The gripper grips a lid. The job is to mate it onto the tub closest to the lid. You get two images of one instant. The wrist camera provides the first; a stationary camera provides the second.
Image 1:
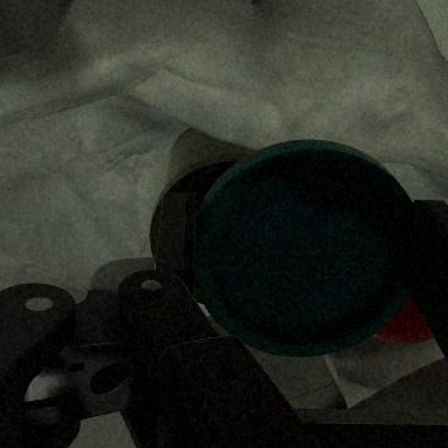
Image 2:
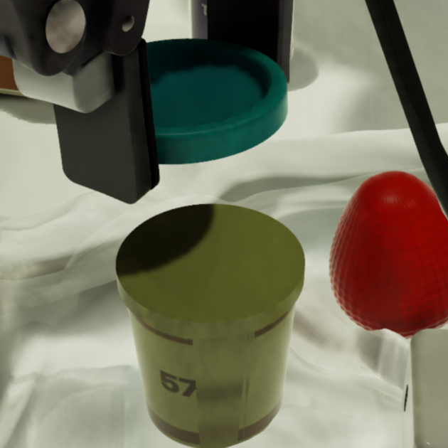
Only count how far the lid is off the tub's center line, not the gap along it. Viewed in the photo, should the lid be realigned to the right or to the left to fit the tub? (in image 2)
Right

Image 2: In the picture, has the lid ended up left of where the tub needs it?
Yes

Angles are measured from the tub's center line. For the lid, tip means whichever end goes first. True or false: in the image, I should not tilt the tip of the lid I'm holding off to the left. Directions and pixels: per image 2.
False

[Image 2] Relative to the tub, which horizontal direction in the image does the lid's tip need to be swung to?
Left

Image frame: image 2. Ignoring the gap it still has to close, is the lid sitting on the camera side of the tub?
No

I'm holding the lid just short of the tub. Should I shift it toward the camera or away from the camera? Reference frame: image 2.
I should shift it toward the camera.

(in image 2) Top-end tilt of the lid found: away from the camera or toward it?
The top end is tilted 2.1° away from the camera.
